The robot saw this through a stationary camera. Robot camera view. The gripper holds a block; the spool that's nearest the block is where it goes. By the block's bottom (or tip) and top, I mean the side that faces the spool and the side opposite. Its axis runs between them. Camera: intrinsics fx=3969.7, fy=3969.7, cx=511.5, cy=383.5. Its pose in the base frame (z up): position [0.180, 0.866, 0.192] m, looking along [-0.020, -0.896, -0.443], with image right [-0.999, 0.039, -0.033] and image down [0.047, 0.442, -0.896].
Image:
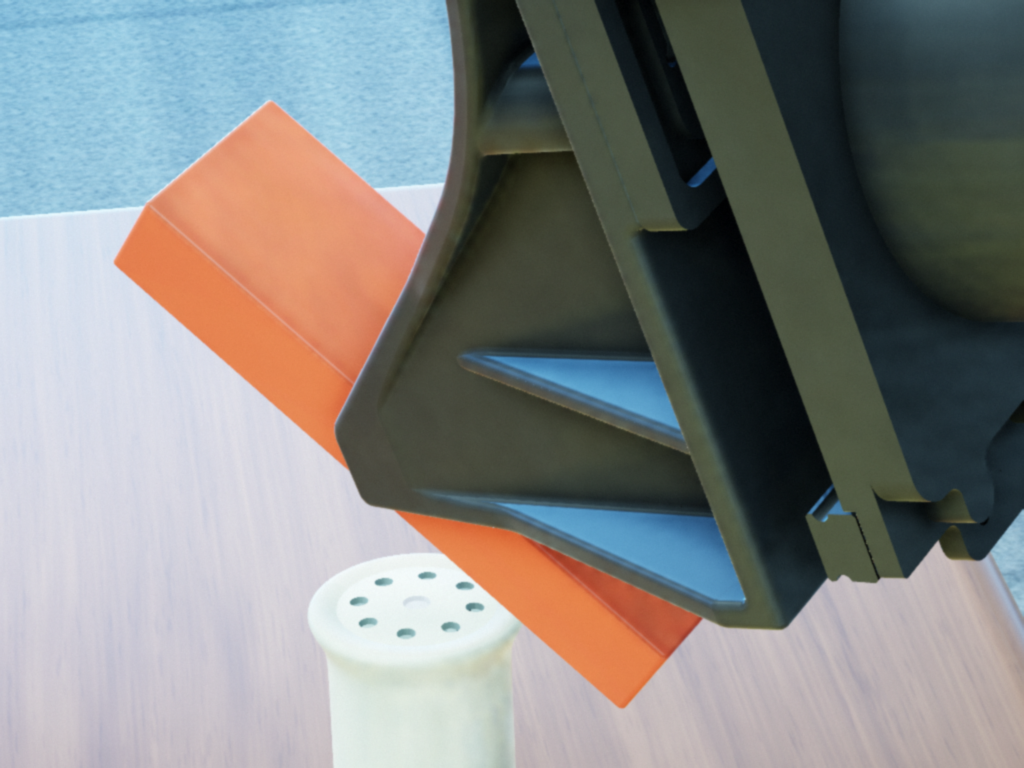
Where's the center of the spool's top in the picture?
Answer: [416, 602]
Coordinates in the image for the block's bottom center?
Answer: [423, 427]
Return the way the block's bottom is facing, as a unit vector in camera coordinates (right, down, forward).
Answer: [-0.40, 0.54, 0.74]
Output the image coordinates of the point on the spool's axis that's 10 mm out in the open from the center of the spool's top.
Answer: [413, 537]
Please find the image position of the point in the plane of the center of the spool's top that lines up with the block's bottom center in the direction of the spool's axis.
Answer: [432, 619]
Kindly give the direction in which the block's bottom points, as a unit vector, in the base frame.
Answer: [0.41, -0.44, -0.80]
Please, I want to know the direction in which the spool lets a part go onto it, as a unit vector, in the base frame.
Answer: [0.00, 0.00, -1.00]
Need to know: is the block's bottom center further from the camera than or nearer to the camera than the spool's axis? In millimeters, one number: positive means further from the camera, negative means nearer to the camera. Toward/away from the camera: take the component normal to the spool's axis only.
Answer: -4.8
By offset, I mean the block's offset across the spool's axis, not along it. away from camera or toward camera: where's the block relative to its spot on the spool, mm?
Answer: toward camera, 4.8 mm
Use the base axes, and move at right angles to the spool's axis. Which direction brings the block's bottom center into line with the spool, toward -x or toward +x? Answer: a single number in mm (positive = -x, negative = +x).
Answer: -2.1
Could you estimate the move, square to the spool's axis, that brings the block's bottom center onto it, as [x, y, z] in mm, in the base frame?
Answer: [2.1, -4.8, 0.0]
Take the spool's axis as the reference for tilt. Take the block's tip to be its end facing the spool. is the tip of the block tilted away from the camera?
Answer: yes
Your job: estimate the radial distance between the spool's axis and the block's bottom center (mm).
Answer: 5.2
